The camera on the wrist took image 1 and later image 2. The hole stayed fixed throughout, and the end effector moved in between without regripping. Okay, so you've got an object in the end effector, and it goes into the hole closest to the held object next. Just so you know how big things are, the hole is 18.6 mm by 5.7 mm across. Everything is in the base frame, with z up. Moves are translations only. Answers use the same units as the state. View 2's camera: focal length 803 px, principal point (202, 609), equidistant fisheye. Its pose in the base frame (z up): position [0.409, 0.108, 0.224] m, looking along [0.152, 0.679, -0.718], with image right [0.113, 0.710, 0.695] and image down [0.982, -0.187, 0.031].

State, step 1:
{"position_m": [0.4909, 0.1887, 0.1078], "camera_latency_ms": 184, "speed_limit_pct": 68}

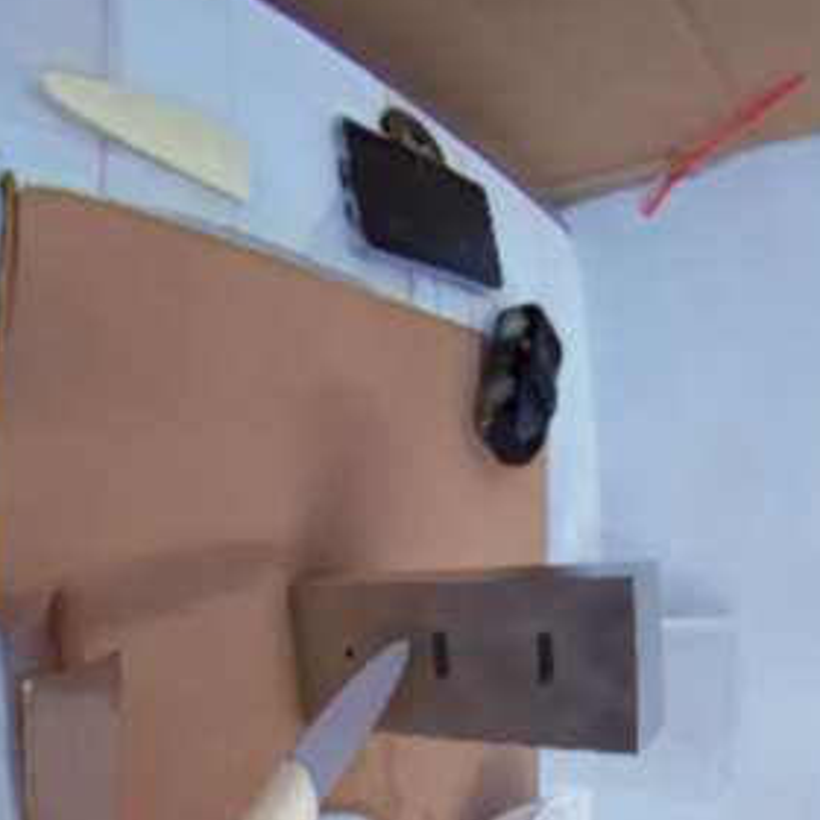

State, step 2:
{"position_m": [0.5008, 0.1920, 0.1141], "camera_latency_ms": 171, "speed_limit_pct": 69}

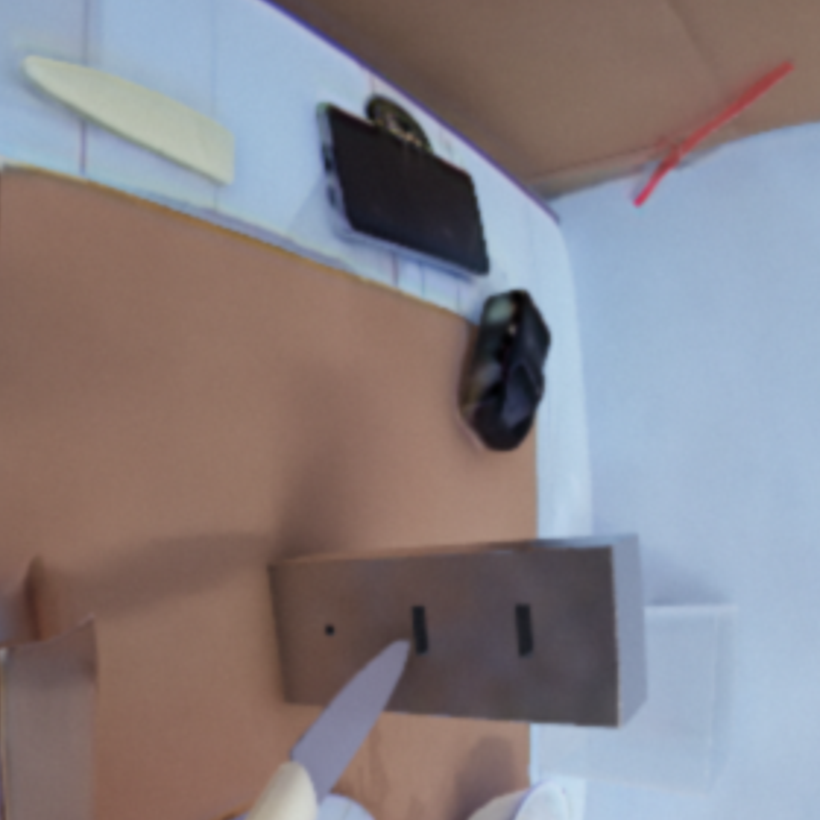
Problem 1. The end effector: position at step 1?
[0.4909, 0.1887, 0.1078]
